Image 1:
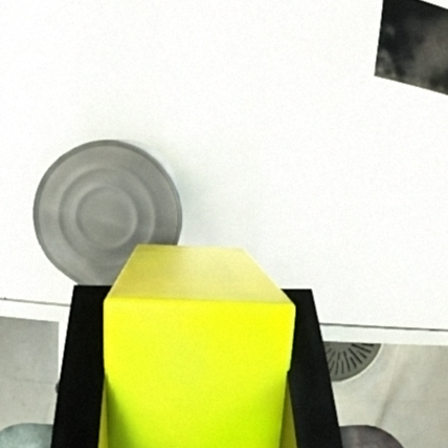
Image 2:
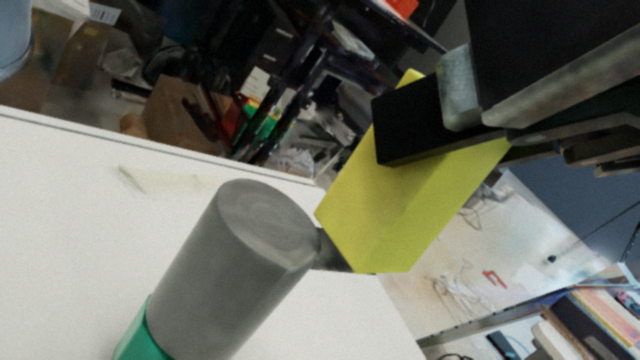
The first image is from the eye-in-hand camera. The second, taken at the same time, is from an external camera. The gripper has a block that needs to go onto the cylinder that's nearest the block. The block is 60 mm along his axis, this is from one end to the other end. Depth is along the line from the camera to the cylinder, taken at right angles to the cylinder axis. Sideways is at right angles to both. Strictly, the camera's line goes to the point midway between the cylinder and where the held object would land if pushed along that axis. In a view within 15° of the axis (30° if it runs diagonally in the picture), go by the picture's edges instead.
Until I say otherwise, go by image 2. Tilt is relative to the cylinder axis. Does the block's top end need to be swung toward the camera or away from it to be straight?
The top end needs to be swung toward the camera.

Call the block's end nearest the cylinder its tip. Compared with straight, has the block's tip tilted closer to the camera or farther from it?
Closer to the camera.

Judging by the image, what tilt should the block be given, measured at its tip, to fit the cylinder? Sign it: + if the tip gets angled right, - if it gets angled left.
-5°

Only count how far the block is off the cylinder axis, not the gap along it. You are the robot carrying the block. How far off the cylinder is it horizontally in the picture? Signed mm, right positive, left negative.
+29.7 mm

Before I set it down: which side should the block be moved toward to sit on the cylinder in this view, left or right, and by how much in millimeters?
Left, 29.7 millimeters

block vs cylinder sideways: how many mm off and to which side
29.7 mm, right
